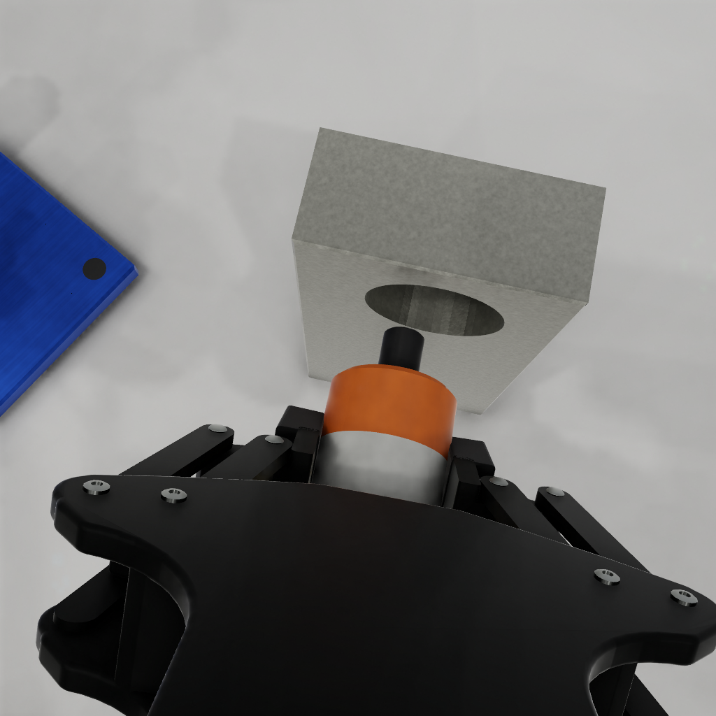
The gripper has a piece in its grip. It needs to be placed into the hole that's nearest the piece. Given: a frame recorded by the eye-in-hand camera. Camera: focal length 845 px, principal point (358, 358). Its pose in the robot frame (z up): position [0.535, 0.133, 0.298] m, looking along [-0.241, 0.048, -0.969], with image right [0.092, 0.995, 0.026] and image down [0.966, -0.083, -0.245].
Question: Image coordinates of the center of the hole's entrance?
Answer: (433, 311)
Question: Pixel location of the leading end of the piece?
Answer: (404, 334)
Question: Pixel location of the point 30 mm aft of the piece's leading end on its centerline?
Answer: (380, 464)
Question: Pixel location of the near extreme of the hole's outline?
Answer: (439, 288)
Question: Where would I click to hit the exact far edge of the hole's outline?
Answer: (428, 331)
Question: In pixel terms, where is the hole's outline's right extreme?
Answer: (503, 326)
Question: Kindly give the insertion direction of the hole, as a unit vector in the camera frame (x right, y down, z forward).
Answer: [0.21, -0.95, 0.24]
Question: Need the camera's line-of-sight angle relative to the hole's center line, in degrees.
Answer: 72°
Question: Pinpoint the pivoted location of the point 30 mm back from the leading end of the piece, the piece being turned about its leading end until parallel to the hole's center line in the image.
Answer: (376, 469)
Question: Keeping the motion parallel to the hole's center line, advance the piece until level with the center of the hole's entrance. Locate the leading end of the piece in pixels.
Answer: (412, 296)
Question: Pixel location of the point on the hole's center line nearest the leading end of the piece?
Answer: (426, 349)
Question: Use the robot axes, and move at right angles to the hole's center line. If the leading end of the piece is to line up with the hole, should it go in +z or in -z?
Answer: -z
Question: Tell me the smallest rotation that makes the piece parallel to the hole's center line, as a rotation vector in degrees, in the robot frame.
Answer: [3, 9, -1]
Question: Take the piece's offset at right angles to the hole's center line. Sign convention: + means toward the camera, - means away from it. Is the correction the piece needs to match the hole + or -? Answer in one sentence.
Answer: The correction is -.
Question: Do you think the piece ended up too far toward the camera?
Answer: Yes
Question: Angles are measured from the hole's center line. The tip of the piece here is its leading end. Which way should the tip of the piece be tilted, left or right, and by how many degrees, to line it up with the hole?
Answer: Right, 2 degrees
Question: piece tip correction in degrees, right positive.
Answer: 2
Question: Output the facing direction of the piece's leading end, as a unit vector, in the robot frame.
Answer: [-0.95, 0.28, -0.17]
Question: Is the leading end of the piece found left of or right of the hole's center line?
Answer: Left
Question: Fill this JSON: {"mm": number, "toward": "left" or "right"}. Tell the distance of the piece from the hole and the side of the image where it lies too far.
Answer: {"mm": 5, "toward": "left"}
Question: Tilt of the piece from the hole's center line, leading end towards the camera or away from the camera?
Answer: Away
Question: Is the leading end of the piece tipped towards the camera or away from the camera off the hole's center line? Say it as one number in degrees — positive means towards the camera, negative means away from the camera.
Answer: -10
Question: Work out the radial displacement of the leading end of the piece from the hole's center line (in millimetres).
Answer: 10 mm
